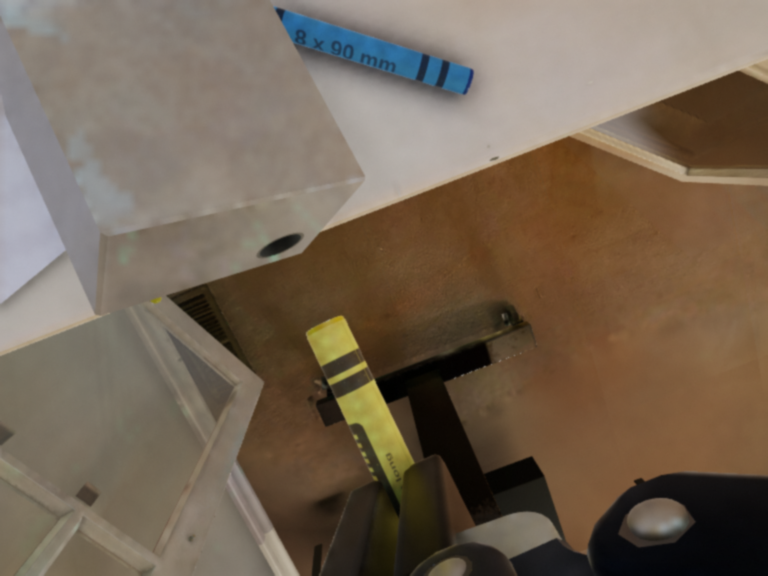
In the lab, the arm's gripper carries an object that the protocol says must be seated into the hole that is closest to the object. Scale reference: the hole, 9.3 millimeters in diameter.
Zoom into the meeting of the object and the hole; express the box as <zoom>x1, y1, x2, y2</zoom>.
<zoom>170, 170, 460, 460</zoom>
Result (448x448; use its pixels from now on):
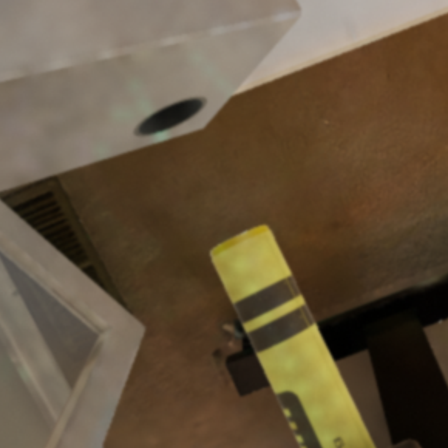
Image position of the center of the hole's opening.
(170, 117)
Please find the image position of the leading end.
(237, 237)
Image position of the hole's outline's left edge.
(139, 132)
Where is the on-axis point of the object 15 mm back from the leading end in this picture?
(289, 346)
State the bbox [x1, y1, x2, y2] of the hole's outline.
[138, 99, 202, 134]
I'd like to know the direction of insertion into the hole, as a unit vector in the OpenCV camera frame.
[-0.47, -0.88, 0.11]
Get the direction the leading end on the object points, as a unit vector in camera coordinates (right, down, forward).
[-0.44, -0.89, 0.10]
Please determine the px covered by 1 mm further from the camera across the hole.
2.2
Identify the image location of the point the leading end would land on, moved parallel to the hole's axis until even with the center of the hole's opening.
(171, 106)
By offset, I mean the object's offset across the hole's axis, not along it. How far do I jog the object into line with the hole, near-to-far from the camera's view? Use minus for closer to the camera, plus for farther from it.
+4 mm
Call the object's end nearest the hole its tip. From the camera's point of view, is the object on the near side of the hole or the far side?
The near side.
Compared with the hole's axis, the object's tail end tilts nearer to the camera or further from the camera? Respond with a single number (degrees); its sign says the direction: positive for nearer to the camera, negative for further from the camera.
-1
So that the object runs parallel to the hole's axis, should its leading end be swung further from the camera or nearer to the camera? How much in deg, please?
1 degree further
